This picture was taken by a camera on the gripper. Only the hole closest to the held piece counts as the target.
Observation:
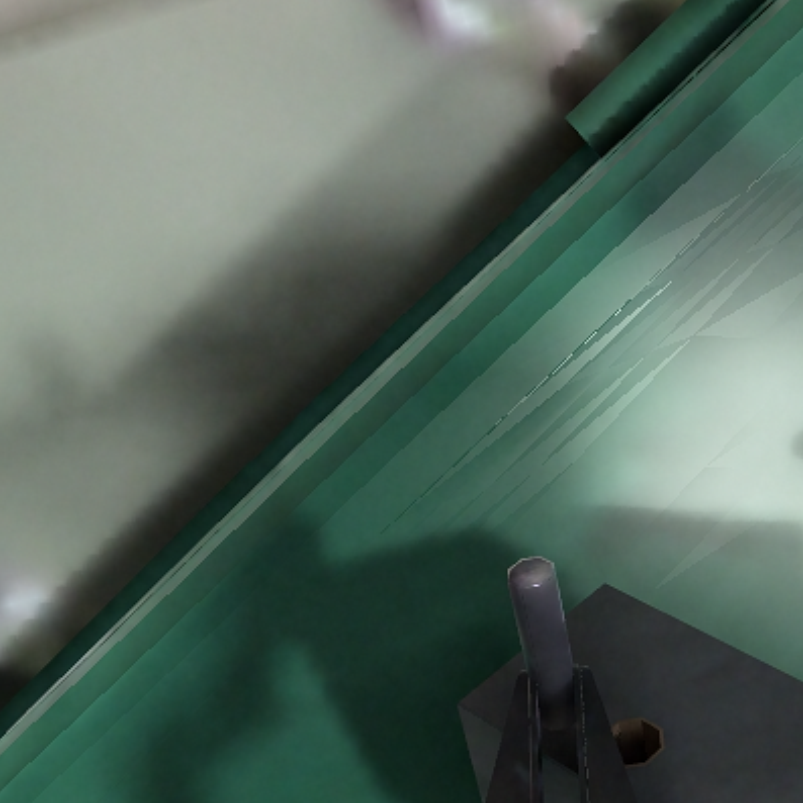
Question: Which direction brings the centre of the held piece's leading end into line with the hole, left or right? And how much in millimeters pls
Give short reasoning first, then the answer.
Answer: Leading end at (559, 715), hole at (631, 742)
Gap along the axis ≈ 4.2 mm
Pushed straight in, it lands at (565, 743)
Its miss has a component of 64.8 px left
Scale that way ≈ 9.44 px/mm
Offset = 64.8 / 9.44 = 6.9 mm
Final answer: Right, 6.9 mm
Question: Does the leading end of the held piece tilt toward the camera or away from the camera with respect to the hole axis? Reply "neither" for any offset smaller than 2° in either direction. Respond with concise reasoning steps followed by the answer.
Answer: If it were straight, the held piece would be seen about 45° from end-on
It's seen about 45° from end-on
Its rear end leans 45 - 45 = 0°
Final answer: neither
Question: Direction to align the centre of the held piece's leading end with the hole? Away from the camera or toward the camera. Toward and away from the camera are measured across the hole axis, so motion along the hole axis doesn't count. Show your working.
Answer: Leading end at (559, 715), hole at (631, 742)
Gap along the axis ≈ 4.2 mm
Pushed straight in, it lands at (565, 743)
Its miss has a component of 11.2 px away from the camera
Scale that way ≈ 6.9 px/mm
Offset = 11.2 / 6.9 = 1.6 mm
Final answer: Toward
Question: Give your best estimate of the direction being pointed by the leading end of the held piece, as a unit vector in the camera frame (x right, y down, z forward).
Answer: [0.12, 0.79, 0.60]
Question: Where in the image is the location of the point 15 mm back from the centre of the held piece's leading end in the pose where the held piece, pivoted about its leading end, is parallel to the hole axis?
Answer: (538, 608)
